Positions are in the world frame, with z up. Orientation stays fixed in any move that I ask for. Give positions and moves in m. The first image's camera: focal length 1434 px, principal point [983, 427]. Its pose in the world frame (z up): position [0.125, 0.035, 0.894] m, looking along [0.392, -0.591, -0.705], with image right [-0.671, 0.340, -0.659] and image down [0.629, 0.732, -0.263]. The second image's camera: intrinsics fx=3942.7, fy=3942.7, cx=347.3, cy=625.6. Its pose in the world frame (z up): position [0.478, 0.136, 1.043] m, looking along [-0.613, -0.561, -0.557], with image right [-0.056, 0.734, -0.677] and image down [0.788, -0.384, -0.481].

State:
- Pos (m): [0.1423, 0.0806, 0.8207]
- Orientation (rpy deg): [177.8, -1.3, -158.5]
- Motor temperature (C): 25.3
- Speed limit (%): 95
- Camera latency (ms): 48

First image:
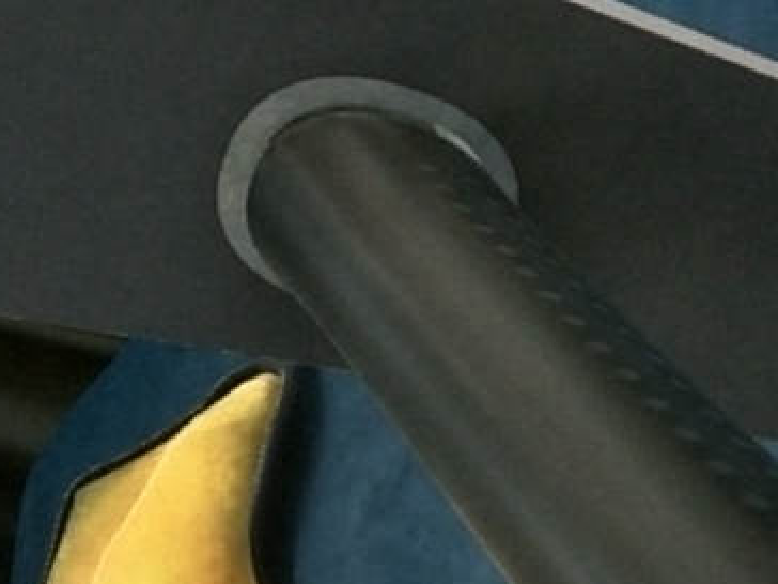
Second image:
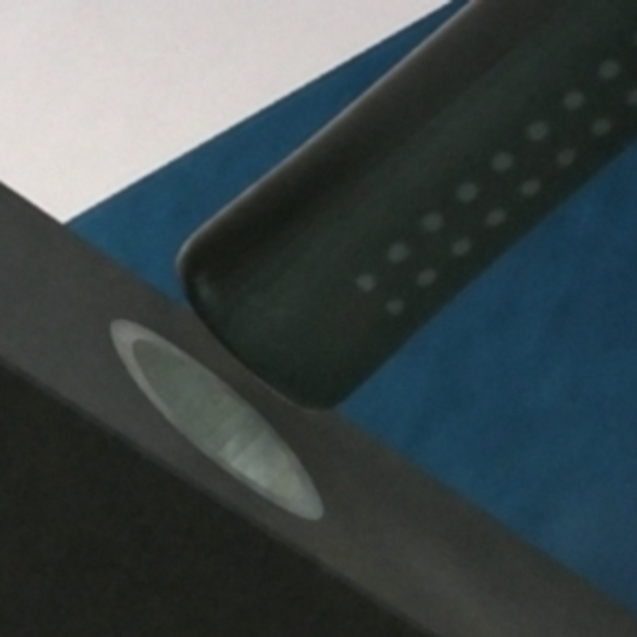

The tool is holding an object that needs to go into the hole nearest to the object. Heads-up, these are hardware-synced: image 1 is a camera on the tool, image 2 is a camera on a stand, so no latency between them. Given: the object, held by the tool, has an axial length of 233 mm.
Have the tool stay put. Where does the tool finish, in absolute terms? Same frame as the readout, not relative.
[0.1423, 0.0806, 0.8207]

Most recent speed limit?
95%

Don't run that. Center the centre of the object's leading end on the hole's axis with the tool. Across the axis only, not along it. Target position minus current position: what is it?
[0.0009, 0.0004, -0.0040]
